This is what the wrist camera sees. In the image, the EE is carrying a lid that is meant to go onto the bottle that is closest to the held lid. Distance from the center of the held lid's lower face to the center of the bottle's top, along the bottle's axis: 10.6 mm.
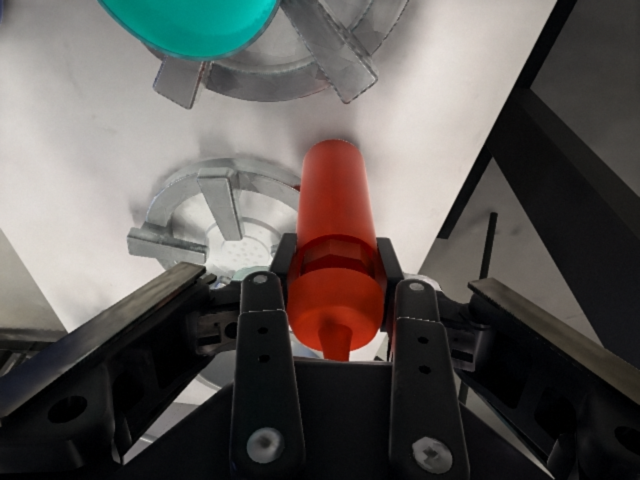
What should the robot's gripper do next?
It's lined up and straight, so slide it straight on.
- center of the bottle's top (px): (335, 280)
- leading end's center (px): (334, 300)
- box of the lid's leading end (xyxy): [285, 267, 384, 328]
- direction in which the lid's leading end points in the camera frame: [0.04, -0.68, 0.74]
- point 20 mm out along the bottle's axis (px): (334, 326)
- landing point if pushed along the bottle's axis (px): (335, 278)
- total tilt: 2 deg
